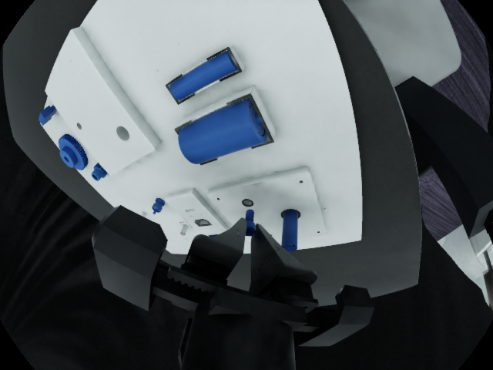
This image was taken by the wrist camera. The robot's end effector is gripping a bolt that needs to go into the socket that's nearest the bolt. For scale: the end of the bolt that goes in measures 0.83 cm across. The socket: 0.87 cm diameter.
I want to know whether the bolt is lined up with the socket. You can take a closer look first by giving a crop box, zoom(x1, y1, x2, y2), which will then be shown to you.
zoom(200, 170, 300, 270)
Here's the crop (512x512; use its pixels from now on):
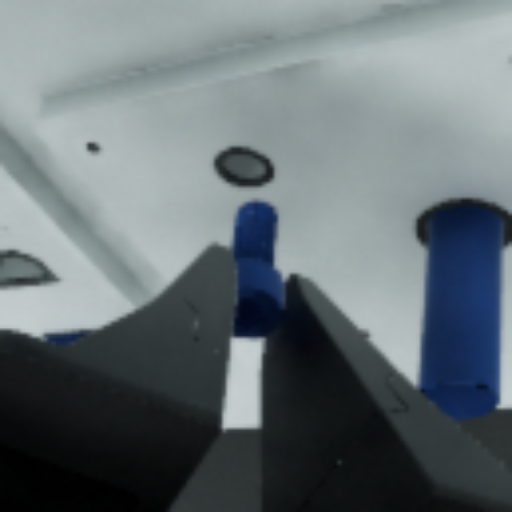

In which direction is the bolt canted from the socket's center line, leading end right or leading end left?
Left

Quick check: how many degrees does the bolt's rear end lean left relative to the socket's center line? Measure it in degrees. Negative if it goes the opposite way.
-3.1

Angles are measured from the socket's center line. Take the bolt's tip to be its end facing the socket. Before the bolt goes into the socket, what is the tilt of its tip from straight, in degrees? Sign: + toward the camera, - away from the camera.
-17.2°

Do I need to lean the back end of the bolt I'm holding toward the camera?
No.

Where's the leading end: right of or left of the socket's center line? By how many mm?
Right, 4.5 mm

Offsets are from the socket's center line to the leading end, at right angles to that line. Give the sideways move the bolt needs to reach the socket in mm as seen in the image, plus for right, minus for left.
-4.5 mm

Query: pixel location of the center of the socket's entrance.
x=244, y=168

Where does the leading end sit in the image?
x=257, y=216

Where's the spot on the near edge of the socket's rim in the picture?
x=246, y=155

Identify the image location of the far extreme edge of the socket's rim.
x=241, y=181

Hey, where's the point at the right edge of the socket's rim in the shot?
x=265, y=172

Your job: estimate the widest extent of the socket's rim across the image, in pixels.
43 px

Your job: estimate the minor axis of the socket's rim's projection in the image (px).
26 px

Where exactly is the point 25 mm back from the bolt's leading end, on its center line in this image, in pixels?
x=248, y=301

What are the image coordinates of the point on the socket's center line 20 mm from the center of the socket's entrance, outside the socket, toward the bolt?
x=226, y=248

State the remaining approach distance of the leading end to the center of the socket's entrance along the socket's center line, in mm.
11.0 mm

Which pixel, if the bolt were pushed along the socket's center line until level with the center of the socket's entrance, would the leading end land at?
x=265, y=173

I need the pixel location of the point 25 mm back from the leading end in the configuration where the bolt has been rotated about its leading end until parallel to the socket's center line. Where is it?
x=235, y=324
